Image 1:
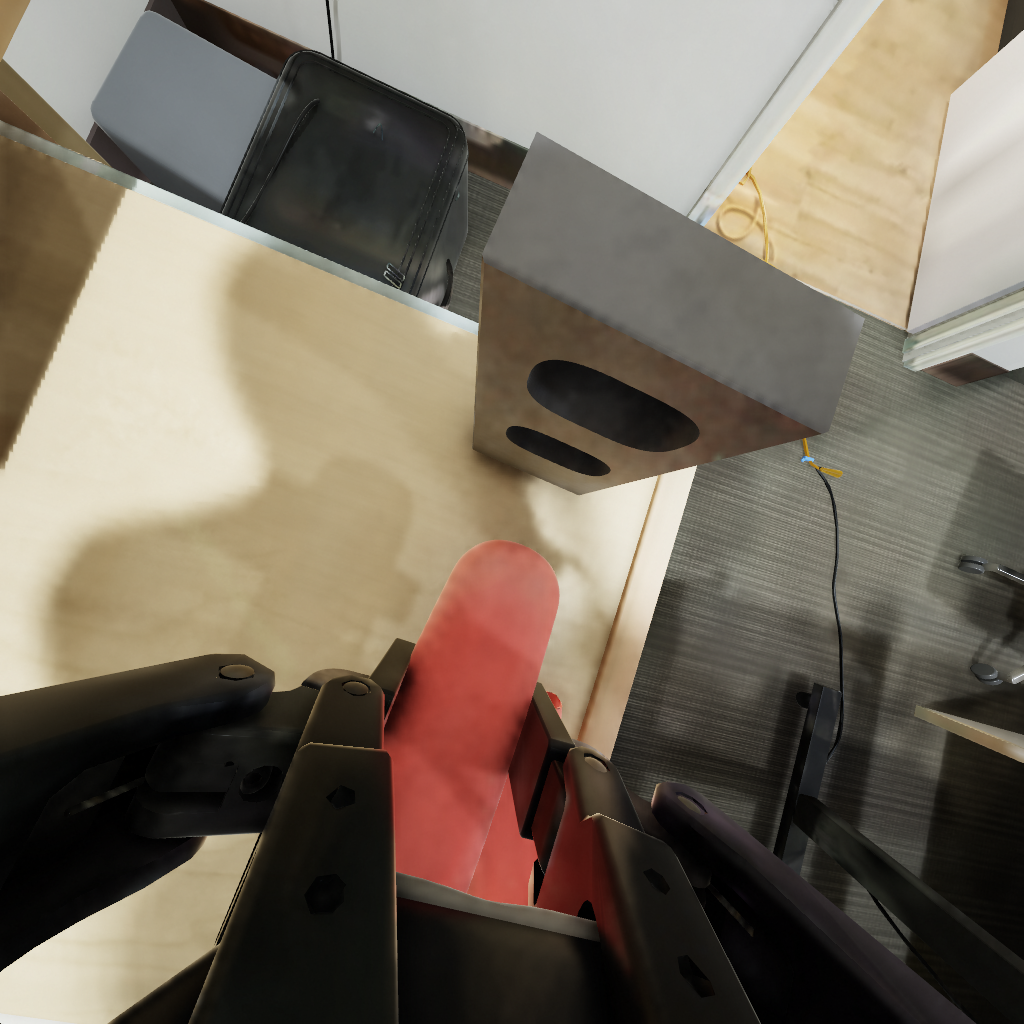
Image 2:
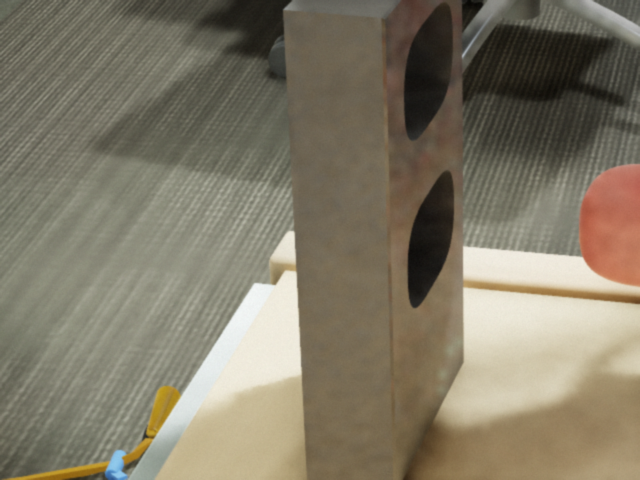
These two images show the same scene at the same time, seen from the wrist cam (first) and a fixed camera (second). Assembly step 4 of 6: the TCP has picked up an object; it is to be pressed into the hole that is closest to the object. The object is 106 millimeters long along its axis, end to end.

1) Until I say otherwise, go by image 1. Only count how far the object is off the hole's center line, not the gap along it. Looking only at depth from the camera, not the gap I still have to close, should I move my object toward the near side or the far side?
Toward the far side.
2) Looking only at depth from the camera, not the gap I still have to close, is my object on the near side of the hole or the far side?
It's on the near side.
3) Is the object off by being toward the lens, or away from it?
Toward the lens, 10.3 mm.
